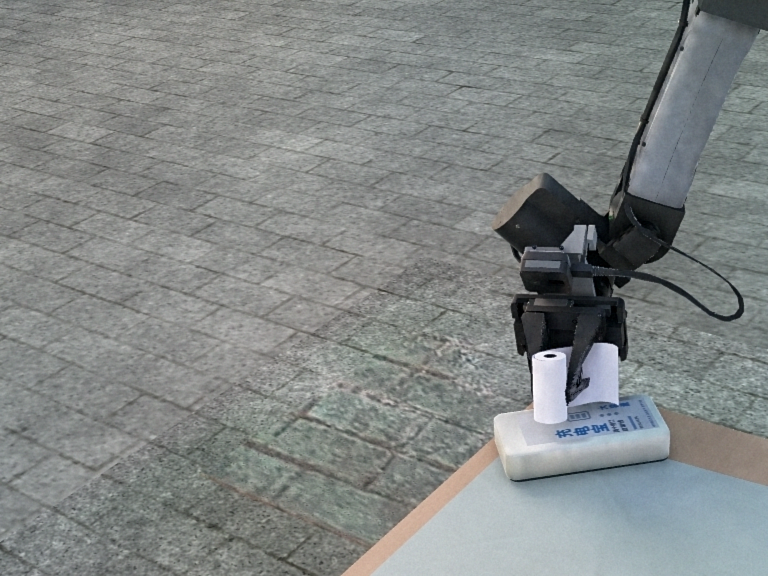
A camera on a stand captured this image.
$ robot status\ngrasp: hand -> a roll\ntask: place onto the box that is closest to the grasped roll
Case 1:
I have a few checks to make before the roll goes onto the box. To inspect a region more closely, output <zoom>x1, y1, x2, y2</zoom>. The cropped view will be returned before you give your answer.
<zoom>360, 226, 710, 576</zoom>
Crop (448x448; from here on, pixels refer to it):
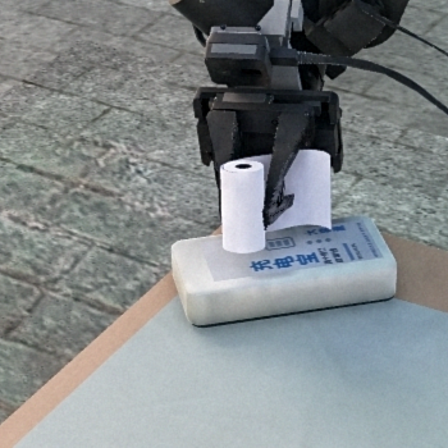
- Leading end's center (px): (273, 237)
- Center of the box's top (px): (281, 252)
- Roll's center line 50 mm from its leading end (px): (272, 167)
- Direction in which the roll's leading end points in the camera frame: [0.06, 0.97, 0.24]
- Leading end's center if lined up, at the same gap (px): (281, 235)
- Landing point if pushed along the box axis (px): (274, 253)
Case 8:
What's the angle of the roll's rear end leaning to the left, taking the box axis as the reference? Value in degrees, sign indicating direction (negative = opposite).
0
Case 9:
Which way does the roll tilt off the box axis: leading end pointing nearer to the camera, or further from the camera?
Nearer
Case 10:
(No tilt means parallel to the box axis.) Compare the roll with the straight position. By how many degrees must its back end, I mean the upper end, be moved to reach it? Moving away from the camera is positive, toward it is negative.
-14°
